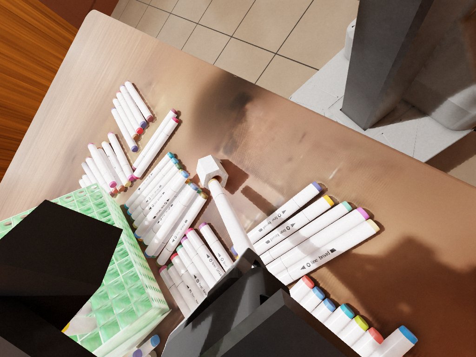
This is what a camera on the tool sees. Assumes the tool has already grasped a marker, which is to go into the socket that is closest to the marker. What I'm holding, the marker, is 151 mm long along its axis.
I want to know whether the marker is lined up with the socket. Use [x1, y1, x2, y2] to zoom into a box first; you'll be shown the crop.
[170, 140, 270, 240]
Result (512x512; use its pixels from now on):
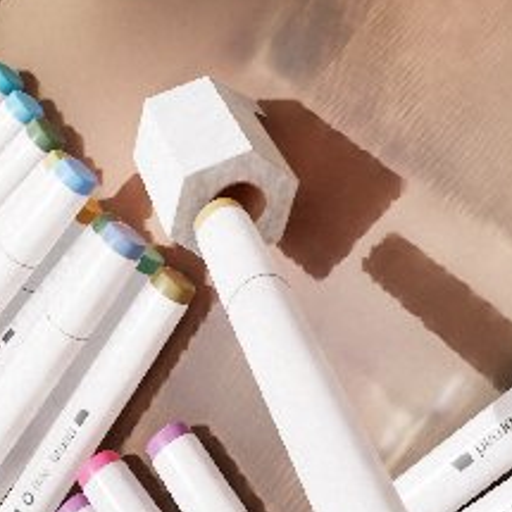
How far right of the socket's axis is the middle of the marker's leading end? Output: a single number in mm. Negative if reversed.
-5.2
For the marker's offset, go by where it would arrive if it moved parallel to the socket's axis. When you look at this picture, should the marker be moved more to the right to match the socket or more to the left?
right
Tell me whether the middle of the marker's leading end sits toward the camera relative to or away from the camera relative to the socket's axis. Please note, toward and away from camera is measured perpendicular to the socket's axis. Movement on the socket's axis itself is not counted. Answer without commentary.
Toward
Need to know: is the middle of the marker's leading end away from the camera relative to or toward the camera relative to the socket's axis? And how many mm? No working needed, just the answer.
Toward, 3.9 mm
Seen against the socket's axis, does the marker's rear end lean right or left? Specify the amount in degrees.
Left, 0.8 deg
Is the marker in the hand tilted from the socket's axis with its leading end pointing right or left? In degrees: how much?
Right, 0.8 deg
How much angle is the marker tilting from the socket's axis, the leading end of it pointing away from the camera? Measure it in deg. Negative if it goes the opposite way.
-0.2
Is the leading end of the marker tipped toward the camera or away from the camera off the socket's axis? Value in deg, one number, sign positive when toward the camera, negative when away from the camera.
0.2
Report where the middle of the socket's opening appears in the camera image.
(234, 209)
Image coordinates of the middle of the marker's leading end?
(218, 218)
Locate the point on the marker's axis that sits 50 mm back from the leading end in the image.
(275, 337)
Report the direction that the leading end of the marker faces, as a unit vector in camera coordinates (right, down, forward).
[-0.37, -0.54, 0.75]
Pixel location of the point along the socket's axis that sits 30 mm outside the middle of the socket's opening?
(269, 273)
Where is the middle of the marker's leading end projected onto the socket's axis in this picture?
(240, 219)
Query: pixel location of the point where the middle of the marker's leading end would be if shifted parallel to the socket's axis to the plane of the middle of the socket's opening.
(213, 208)
